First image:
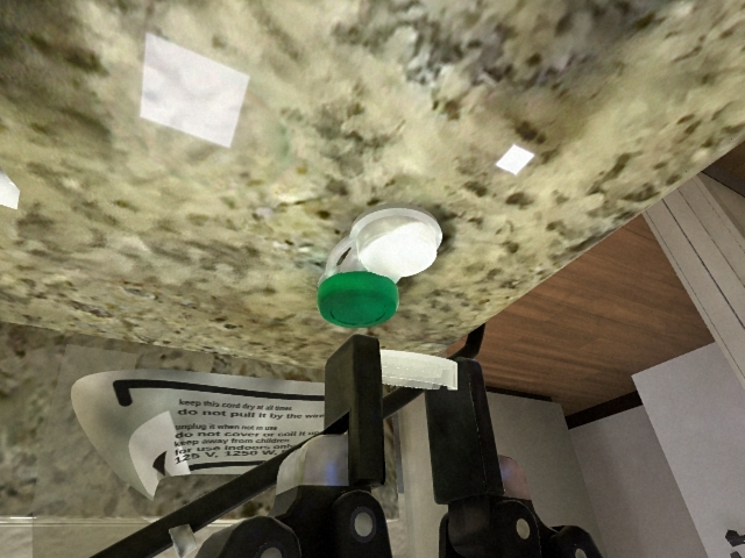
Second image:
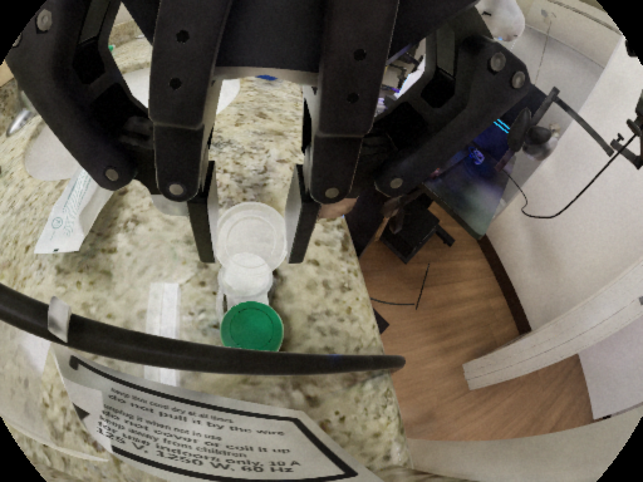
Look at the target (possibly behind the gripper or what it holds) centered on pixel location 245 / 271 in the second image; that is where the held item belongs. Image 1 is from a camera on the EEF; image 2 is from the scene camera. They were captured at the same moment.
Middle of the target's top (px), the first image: (397, 256)
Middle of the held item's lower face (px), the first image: (404, 358)
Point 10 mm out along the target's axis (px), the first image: (399, 280)
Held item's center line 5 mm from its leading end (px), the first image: (402, 375)
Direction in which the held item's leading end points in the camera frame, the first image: [0.13, -0.95, 0.29]
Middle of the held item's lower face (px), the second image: (251, 242)
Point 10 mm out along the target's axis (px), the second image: (245, 262)
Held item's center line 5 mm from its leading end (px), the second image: (251, 239)
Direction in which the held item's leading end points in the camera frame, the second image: [-0.29, 0.26, 0.92]
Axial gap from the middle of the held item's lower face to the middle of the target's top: 35 mm
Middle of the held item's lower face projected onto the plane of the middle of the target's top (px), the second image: (249, 279)
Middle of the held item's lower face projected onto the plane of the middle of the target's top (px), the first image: (395, 266)

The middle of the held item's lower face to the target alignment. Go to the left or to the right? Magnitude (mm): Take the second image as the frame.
Left, 3 mm

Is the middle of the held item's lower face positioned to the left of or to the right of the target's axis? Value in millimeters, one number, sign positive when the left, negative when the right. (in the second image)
-3

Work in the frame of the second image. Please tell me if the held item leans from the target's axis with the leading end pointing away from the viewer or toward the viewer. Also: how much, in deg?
Away, 21 degrees

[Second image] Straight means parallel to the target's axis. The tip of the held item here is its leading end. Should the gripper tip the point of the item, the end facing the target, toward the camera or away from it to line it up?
Toward the camera

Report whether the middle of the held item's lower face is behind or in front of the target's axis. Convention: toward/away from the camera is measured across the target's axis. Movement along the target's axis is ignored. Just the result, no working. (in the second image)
In front

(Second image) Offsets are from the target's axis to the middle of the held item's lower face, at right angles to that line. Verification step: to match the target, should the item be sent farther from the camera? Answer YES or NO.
YES
